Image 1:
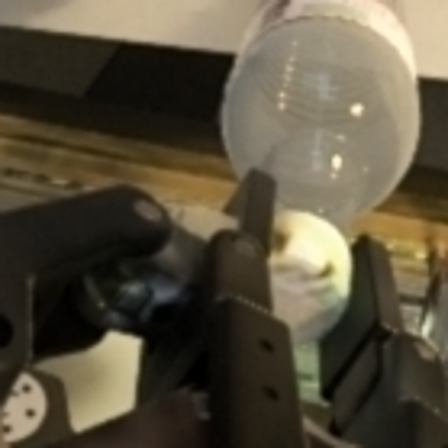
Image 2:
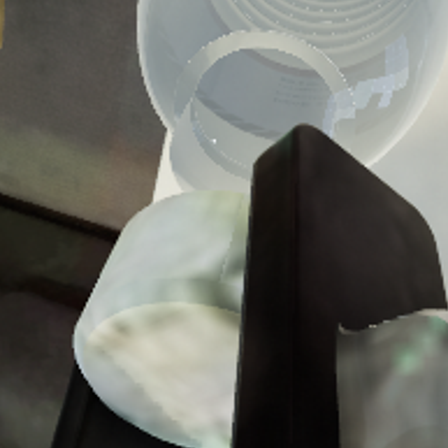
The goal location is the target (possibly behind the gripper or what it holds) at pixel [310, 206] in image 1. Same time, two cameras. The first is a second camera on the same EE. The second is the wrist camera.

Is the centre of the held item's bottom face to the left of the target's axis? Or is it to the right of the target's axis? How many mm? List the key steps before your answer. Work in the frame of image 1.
Leading end at (291, 260), target at (310, 206)
Gap along the axis ≈ 26.0 mm
Pushed straight on, it lands at (300, 198)
Its miss has a component of 10.8 px to the left
Scale that way ≈ 3.81 px/mm
Offset = 10.8 / 3.81 = 2.8 mm
Answer: Left, 2.8 mm
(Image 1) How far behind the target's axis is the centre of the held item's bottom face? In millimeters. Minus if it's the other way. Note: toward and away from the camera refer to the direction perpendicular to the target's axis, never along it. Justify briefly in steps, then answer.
Image 1: leading end at (291, 260), target at (310, 206)
Image 2: leading end at (230, 285), target at (248, 167)
Let g be the gap along the axis, d the offset away from image 1's camera, and s the offset to the right in image 1
s ≈ -2.8 mm
In image 1 it looks 12.8 mm out along the axis: 0.56 g + 0.83 d + 0.01 s = 12.8
In image 2 it looks 2.2 mm across the axis (right is positive): -1.0 d - 0.02 s = 2.2
Solving: g = 26.1 mm, d = -2.1 mm
Answer: -2.1
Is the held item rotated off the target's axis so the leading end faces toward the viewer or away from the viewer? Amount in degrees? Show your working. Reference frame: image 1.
If it were straight, the held item would be seen about 38° from end-on
It's seen about 37° from end-on
Its back end leans 38 - 37 = 1° toward the viewer, so its leading end points away from the viewer
Answer: Away, 1°
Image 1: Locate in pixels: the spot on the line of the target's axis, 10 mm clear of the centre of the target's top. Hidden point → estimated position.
(307, 229)
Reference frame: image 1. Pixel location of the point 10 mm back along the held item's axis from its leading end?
(286, 288)
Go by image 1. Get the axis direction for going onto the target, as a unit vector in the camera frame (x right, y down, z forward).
[0.12, -0.38, 0.92]
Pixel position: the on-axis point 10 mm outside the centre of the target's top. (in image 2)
(234, 210)
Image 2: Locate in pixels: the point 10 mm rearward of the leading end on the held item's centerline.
(212, 354)
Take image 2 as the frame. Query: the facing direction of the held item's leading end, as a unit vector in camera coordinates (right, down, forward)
[0.14, -0.66, 0.74]
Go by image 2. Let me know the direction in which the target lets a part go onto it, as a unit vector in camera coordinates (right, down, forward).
[0.16, -0.66, 0.73]
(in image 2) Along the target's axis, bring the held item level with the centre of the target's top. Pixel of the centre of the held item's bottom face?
(267, 157)
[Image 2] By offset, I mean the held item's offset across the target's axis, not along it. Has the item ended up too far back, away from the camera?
No
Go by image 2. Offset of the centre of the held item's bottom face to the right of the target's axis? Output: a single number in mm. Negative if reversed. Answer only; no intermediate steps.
2.2
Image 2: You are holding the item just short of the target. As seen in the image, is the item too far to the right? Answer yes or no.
Yes
